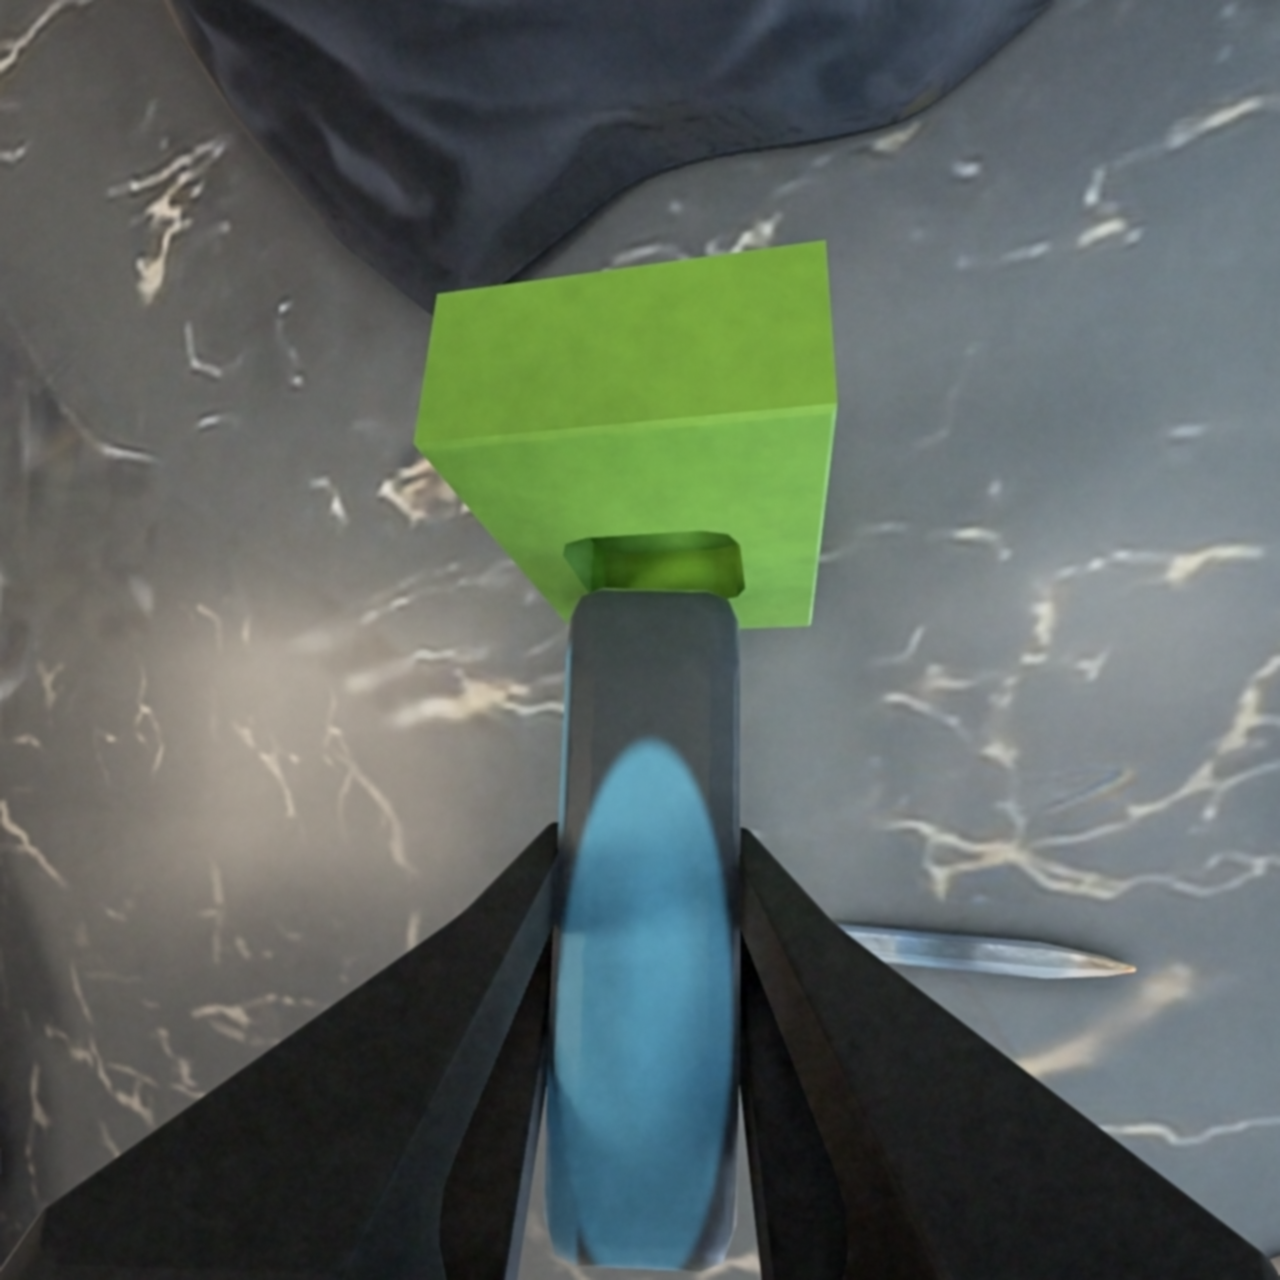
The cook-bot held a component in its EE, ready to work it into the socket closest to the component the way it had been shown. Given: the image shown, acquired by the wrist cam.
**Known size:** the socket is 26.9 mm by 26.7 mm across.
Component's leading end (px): (654, 600)
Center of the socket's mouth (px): (658, 572)
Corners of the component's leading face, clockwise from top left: (577, 581), (732, 584), (718, 617), (591, 614)
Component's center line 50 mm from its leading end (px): (647, 922)
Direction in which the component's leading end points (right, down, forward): [0.03, -0.98, 0.19]
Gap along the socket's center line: 3.2 mm
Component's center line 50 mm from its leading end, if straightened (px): (646, 929)
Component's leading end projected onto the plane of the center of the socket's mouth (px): (655, 582)
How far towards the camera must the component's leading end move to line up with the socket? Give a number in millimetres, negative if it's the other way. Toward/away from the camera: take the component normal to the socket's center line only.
4.1
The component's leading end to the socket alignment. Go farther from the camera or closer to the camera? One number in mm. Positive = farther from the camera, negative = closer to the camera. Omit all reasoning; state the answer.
-4.1
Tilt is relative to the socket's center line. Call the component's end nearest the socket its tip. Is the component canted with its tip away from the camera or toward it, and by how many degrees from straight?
Tip toward the camera, 8°
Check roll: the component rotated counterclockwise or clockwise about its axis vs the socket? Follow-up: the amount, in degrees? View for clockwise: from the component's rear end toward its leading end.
Clockwise, 10°
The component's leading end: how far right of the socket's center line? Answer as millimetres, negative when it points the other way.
-0.4
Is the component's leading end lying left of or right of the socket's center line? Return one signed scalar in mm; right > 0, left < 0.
-0.4
